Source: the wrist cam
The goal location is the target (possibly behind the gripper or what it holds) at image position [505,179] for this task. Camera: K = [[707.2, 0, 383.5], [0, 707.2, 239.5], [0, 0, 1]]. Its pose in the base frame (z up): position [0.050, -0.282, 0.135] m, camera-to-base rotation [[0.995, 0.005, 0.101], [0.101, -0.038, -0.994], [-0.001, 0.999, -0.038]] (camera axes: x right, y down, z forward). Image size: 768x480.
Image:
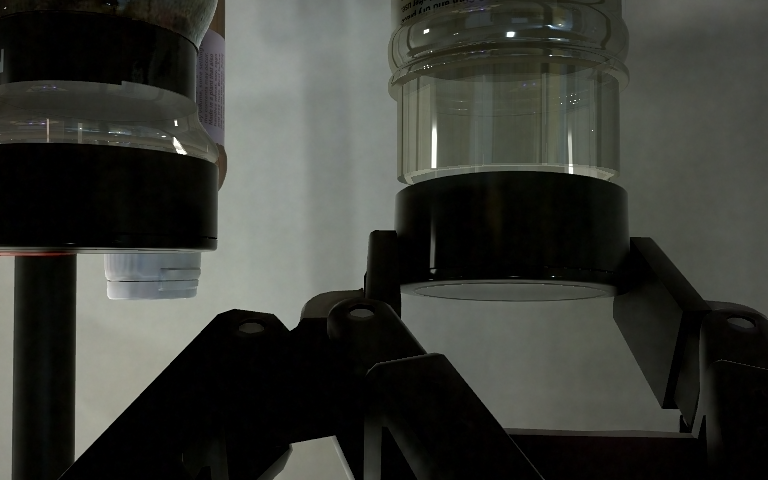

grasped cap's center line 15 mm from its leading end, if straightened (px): (508, 263)
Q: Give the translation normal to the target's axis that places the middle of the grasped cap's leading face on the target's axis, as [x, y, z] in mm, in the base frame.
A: [-1.5, 3.6, 0.0]
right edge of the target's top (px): (614, 177)
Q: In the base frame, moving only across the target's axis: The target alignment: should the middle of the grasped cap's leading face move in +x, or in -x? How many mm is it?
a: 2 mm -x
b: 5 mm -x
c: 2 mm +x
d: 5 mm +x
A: a
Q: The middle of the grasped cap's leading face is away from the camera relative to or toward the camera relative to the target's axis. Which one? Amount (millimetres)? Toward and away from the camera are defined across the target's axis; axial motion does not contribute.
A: 4 mm away
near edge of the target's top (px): (505, 164)
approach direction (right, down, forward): [0.00, -1.00, 0.04]
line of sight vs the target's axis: 83.0°
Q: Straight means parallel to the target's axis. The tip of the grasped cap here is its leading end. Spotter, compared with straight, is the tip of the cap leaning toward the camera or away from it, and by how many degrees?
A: Away from the camera, 7.4°
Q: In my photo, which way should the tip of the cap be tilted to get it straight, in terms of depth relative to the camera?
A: Toward the camera
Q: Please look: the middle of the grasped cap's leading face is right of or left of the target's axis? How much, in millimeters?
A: 0 mm
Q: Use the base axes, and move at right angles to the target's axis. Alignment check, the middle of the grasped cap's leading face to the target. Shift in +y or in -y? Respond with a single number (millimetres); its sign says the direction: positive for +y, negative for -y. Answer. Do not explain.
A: 4
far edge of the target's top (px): (506, 190)
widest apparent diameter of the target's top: 211 px
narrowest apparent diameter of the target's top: 25 px
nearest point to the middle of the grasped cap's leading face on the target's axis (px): (506, 198)
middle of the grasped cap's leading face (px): (508, 200)
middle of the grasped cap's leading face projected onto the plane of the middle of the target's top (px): (508, 181)
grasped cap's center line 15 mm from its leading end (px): (508, 262)
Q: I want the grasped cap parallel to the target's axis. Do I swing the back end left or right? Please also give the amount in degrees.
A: 0.1° right
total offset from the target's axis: 4 mm
